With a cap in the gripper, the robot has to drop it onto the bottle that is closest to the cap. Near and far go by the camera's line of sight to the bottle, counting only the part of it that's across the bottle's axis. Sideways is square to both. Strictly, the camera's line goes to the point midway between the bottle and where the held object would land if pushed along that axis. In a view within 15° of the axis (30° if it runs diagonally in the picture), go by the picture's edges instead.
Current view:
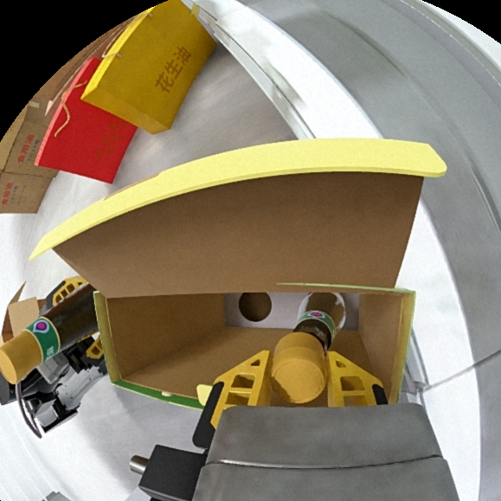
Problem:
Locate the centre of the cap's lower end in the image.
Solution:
(299, 354)
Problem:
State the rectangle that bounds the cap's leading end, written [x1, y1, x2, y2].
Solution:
[274, 331, 324, 375]
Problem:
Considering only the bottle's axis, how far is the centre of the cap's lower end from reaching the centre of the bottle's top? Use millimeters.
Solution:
12.6 mm
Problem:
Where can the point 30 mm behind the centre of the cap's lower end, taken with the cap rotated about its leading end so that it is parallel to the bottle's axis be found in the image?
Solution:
(290, 372)
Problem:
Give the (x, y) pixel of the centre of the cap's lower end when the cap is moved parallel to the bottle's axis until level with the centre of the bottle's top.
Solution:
(302, 349)
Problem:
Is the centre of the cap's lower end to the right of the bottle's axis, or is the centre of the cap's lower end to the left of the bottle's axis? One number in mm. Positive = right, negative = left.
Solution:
-3.2
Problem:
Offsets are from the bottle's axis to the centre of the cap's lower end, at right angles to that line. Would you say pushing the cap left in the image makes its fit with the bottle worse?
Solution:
Yes
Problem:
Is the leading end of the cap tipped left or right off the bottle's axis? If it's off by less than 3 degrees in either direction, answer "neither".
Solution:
Left
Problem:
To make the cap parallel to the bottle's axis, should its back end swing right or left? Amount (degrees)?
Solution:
Left, 10 degrees
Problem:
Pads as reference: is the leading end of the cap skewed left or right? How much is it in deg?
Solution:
0 degrees
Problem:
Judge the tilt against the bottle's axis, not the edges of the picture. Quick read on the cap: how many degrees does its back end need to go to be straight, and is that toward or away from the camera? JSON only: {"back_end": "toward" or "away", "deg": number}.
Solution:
{"back_end": "toward", "deg": 3}
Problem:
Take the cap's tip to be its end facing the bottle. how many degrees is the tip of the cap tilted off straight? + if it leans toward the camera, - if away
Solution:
+3°
